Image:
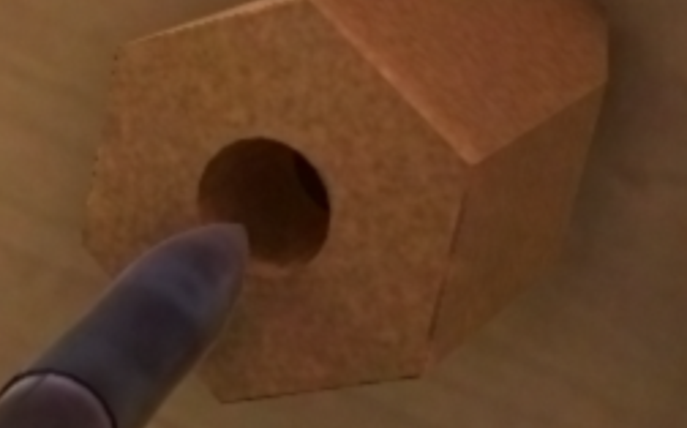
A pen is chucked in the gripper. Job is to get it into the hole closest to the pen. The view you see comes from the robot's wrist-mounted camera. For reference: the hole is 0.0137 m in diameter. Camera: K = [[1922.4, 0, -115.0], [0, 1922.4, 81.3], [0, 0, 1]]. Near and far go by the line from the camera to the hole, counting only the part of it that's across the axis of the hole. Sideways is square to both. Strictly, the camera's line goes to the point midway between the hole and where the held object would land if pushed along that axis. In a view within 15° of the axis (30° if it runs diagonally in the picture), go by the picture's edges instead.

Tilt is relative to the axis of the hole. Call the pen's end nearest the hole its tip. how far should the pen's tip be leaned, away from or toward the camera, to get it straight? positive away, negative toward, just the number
-7.3°
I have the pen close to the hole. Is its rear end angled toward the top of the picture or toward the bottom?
Bottom
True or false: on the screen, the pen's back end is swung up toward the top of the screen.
False
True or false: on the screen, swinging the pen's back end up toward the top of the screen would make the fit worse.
False
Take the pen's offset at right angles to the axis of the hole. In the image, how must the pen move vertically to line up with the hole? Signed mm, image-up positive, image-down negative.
+0.9 mm
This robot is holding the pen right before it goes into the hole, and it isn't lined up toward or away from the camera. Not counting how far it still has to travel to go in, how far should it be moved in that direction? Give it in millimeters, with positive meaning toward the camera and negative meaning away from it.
+2.0 mm
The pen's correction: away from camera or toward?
Toward the camera.
